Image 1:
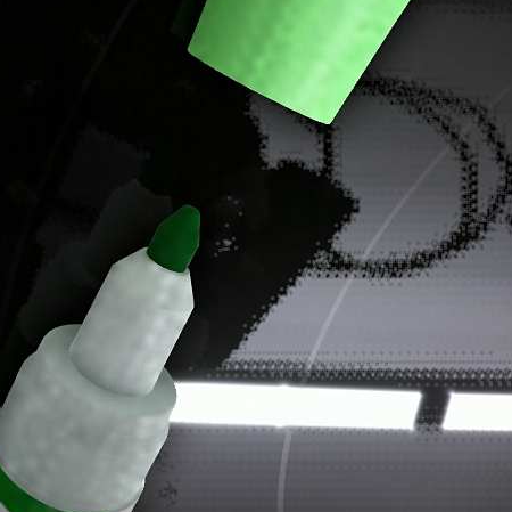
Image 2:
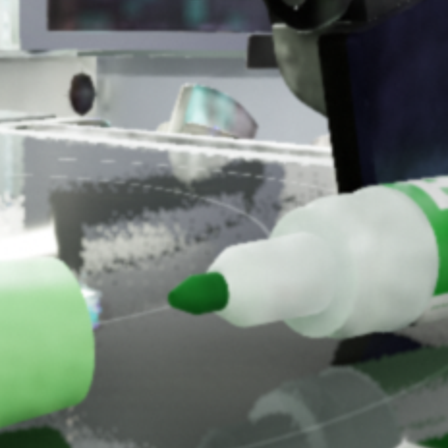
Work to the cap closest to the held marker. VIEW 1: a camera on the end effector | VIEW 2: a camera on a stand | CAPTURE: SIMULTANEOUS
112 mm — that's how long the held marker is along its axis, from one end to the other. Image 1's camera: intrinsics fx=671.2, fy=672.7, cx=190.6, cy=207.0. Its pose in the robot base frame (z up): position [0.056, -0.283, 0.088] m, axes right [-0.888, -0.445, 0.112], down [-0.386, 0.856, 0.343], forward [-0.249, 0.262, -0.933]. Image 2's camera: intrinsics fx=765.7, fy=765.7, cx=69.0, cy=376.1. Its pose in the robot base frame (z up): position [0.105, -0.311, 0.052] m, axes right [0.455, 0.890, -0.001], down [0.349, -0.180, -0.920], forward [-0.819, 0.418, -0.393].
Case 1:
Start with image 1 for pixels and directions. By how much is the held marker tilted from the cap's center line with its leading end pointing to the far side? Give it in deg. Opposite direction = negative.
1.2

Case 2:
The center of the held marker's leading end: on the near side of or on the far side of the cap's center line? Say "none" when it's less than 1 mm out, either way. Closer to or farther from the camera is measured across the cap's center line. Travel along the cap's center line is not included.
Near side

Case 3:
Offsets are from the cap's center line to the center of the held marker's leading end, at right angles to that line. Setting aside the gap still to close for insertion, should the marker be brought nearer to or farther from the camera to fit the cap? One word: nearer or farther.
farther
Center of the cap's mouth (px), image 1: [258, 86]
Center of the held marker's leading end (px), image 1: [192, 208]
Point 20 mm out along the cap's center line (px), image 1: [166, 263]
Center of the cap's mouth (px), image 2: [58, 332]
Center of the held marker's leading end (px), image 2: [171, 299]
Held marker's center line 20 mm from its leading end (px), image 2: [313, 272]
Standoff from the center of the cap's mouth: 13.1 mm
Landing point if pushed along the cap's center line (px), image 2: [62, 317]
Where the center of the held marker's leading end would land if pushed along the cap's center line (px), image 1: [255, 86]

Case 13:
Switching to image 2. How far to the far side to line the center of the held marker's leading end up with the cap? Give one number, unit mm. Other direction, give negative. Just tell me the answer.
1.3

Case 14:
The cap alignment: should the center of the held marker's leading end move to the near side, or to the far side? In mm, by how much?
1.3 mm to the far side
